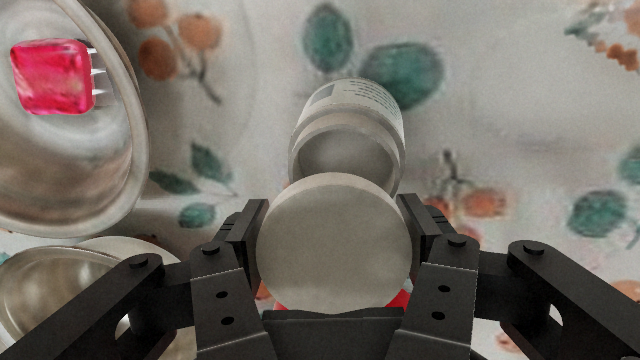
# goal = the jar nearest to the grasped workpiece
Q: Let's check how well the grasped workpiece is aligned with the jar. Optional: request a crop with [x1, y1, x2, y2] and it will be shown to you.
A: [160, 100, 410, 350]
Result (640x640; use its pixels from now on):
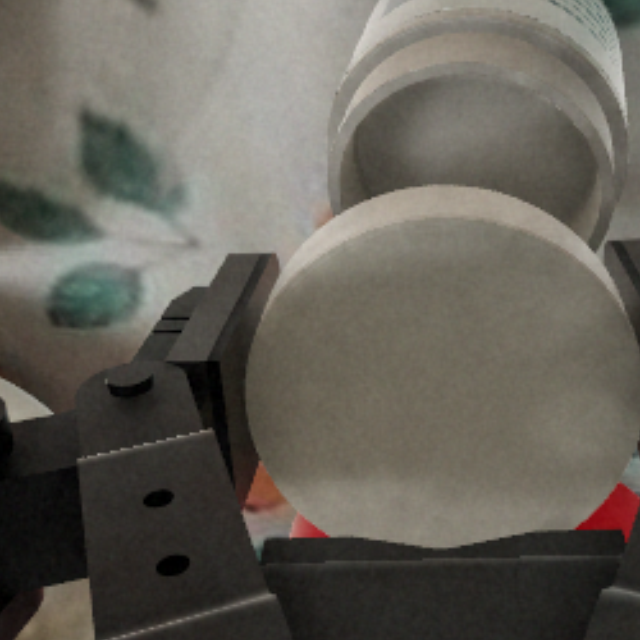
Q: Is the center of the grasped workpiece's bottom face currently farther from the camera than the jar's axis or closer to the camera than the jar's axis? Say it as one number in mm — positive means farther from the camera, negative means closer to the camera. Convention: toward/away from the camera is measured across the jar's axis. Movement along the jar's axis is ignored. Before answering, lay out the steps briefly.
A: Leading end at (444, 360), jar at (468, 195)
Gap along the axis ≈ 22.0 mm
Pushed straight on, it lands at (458, 268)
Its miss has a component of 74.3 px farther from the camera
Scale that way ≈ 5.49 px/mm
Offset = 74.3 / 5.49 = 13.5 mm
Final answer: 13.5
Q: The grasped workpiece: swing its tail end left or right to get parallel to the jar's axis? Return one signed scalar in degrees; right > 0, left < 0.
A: -4
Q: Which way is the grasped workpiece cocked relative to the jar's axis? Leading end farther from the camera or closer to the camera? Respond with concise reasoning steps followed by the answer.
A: If it were straight, the grasped workpiece would be seen about 40° from end-on
It's seen about 28° from end-on
Its tail end leans 40 - 28 = 12° closer to the camera, so its leading end points farther from the camera
Final answer: Farther
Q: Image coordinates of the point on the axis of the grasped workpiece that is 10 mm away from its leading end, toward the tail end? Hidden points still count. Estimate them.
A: (444, 397)
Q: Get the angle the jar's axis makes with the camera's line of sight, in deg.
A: 31 deg
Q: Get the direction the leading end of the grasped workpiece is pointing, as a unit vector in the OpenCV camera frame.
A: [0.03, -0.33, 0.94]
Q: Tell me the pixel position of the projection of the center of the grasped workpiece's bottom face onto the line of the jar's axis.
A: (453, 281)
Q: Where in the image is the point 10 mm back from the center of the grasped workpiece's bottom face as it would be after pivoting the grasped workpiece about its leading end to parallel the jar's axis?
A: (435, 410)
